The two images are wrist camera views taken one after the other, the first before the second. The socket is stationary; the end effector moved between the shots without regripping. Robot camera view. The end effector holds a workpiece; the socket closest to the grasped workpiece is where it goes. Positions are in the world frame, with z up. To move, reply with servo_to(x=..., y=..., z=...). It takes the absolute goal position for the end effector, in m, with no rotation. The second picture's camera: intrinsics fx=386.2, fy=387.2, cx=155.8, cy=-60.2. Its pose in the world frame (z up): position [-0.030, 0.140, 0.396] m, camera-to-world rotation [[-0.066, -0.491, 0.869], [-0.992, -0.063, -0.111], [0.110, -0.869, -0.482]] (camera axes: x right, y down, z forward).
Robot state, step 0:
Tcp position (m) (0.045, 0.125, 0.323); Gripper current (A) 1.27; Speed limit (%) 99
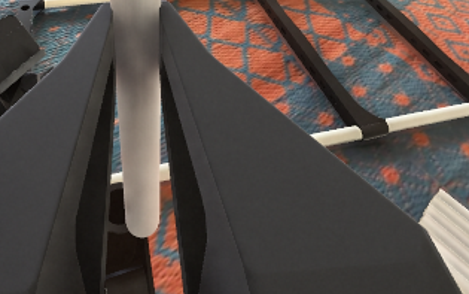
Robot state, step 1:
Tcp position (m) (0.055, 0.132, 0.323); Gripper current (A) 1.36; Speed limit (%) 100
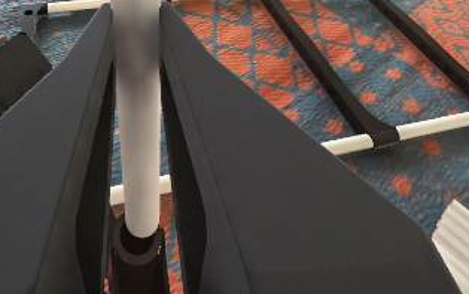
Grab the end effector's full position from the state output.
(0.055, 0.132, 0.323)
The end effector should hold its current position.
servo_to(x=0.055, y=0.132, z=0.323)
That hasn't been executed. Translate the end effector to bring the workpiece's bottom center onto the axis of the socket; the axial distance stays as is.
servo_to(x=0.051, y=0.134, z=0.323)
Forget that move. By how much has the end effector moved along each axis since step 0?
(0.010, 0.007, 0.000)
